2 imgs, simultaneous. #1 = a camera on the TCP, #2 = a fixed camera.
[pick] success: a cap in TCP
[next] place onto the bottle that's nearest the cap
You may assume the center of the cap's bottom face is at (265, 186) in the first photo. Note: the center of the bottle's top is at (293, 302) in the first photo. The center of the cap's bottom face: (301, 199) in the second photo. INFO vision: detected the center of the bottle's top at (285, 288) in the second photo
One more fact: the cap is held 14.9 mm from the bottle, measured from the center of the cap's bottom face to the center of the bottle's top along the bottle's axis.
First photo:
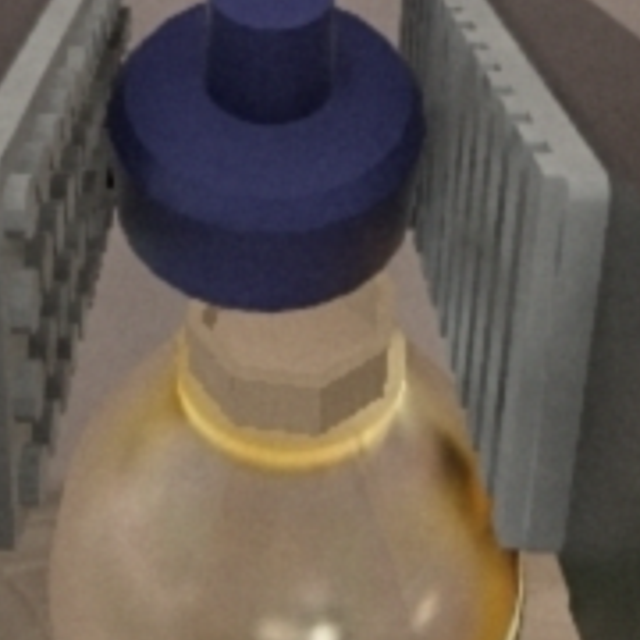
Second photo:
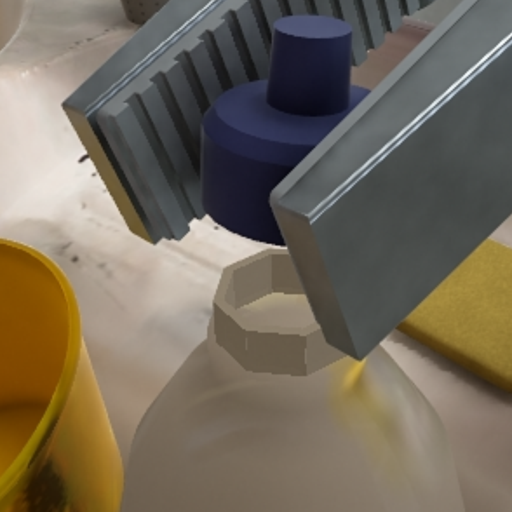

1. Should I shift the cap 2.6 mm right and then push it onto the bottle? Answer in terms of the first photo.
Not yet. Swing the cap's tail end 7° away from the camera, pivoting on its lower end. Then make that move, and push it straight on.
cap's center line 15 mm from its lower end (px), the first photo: (269, 58)
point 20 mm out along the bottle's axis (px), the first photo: (297, 136)
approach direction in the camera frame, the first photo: [-0.01, 0.79, 0.62]
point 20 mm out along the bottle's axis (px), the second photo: (282, 158)
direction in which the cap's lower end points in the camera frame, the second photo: [-0.04, 0.88, 0.47]
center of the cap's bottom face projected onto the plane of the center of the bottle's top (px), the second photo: (302, 295)
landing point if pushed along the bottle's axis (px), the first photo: (265, 306)
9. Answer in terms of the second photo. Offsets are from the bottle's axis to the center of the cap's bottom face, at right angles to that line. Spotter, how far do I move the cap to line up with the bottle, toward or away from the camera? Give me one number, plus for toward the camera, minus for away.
-1.5 mm
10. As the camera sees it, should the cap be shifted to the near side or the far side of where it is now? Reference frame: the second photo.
the far side
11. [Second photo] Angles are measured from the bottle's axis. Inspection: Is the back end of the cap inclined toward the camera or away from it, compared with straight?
The back end is inclined 6° away from the camera.
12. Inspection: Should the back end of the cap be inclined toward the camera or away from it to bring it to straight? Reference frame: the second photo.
The back end should be inclined 6° toward the camera.
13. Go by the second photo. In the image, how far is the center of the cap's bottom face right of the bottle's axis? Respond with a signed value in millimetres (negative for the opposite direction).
2.2
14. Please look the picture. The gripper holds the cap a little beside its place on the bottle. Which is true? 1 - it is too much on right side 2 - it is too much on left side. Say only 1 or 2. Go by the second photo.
1
